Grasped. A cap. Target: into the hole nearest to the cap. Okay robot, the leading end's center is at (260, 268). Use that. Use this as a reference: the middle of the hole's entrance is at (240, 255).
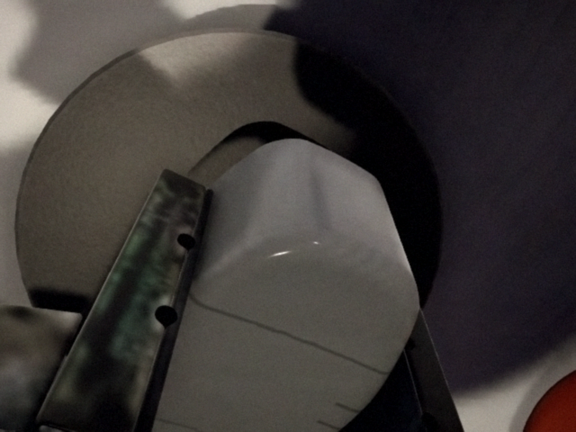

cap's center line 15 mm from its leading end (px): (257, 341)
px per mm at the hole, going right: 5.6
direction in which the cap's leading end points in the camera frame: [-0.02, -0.55, 0.83]
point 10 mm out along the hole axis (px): (241, 280)
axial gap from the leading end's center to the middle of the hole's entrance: 9 mm
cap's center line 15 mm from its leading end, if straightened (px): (267, 317)
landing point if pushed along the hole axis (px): (257, 246)
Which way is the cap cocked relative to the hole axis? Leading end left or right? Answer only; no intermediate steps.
right
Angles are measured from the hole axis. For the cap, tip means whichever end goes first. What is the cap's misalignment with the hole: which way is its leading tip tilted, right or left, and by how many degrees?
Right, 6 degrees
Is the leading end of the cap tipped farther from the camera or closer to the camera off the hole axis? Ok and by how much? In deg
15° closer
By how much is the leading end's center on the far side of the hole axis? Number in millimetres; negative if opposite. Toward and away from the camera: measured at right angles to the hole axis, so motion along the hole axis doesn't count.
-1
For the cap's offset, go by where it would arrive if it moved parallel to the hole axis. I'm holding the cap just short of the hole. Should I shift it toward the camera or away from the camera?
I should shift it away from the camera.
